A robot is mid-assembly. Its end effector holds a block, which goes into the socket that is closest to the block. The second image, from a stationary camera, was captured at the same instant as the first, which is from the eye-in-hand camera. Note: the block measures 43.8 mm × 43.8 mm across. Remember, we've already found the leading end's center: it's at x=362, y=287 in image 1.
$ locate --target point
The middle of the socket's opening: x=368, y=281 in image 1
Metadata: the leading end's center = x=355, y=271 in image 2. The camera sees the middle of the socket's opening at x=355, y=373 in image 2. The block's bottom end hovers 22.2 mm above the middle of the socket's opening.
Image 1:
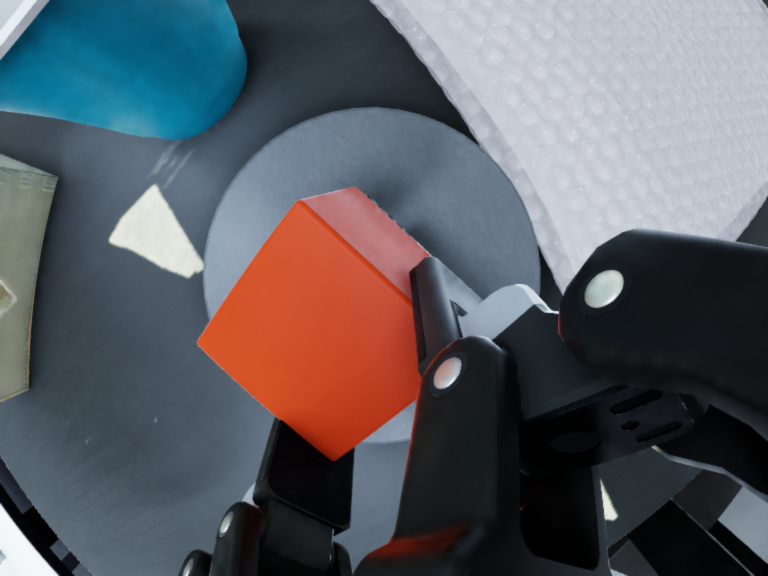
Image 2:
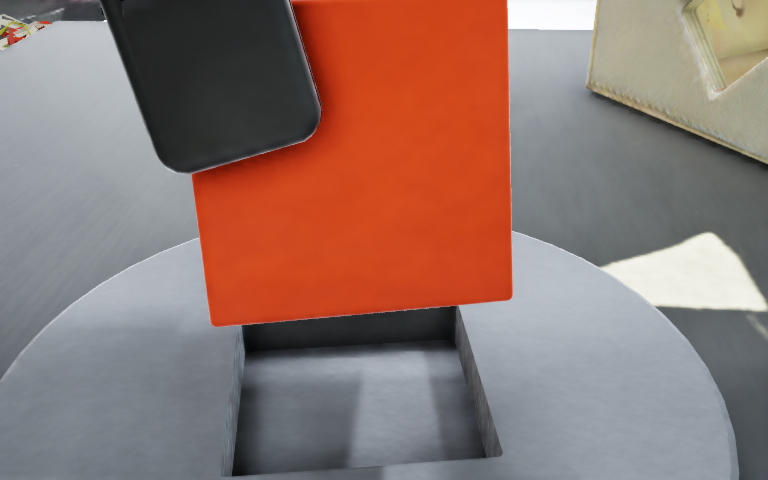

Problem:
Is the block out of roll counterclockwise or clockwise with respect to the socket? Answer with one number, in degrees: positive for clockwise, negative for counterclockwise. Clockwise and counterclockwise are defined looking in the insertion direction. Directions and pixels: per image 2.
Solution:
-1
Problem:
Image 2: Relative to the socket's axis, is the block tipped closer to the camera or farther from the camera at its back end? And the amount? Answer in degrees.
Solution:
Farther, 15°
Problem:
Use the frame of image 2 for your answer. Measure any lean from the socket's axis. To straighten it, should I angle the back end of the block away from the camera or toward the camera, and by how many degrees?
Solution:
Toward the camera, 15 degrees
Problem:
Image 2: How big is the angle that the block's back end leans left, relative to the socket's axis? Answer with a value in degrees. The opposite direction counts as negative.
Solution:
+2
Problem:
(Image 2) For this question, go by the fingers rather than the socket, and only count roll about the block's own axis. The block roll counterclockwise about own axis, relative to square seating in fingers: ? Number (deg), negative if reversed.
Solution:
+1
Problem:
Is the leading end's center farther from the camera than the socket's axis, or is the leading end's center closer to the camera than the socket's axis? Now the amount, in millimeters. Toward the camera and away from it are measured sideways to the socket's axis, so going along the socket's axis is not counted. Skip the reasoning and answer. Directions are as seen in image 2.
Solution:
Farther, 0.4 mm
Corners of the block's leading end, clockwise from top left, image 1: x=355, y=185, x=464, y=287, x=369, y=375, x=271, y=287
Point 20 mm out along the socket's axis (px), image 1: x=365, y=287
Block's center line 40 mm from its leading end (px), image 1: x=320, y=344
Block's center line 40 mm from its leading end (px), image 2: x=337, y=28
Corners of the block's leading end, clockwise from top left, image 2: x=237, y=248, x=457, y=230, x=514, y=302, x=210, y=330
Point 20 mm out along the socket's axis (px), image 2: x=351, y=283
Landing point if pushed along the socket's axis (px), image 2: x=358, y=372
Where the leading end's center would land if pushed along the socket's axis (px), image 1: x=366, y=281
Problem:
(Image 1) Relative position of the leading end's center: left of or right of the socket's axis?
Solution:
Left
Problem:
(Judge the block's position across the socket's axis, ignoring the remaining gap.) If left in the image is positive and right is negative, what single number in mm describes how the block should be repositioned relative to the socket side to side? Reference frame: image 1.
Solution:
-0.7 mm
